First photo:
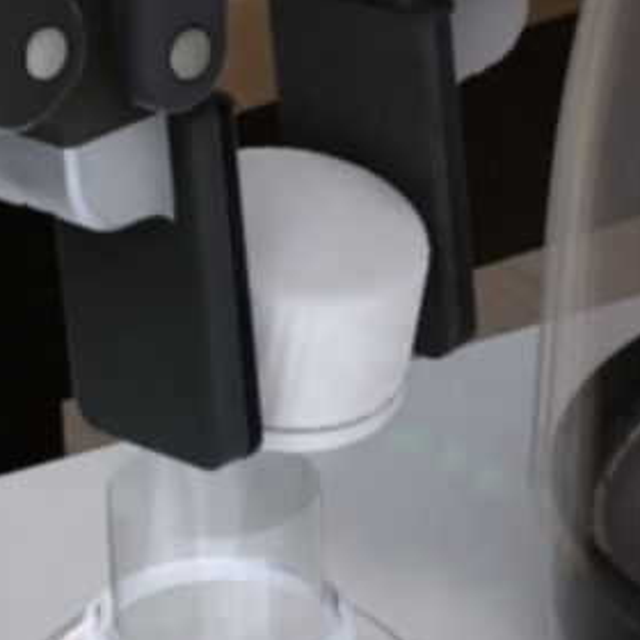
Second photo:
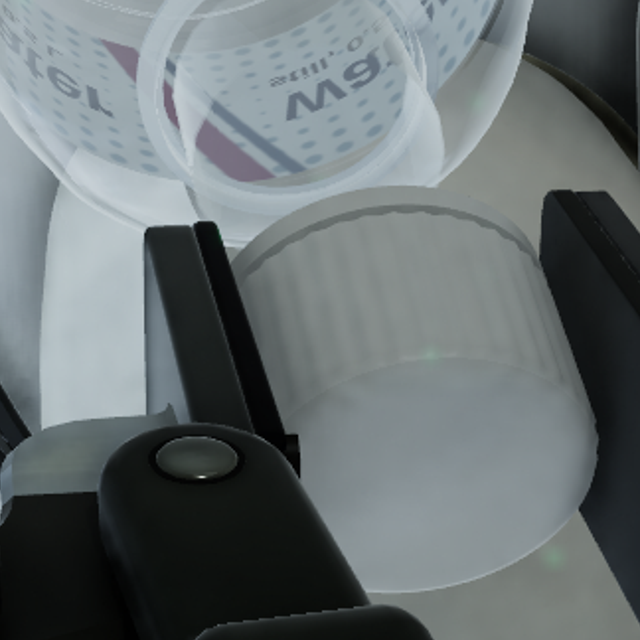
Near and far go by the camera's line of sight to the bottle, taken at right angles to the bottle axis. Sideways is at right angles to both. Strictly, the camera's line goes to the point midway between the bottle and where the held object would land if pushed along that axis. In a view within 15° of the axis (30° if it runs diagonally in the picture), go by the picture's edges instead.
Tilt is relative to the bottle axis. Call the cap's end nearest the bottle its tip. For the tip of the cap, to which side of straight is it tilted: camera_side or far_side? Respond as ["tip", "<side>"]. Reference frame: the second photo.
["tip", "camera_side"]
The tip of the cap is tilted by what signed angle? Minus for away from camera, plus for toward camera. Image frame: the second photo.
+13°
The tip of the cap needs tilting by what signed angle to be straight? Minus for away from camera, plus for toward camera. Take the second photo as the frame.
-13°
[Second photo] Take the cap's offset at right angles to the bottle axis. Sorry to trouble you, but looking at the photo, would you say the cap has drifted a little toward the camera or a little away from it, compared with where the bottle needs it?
away
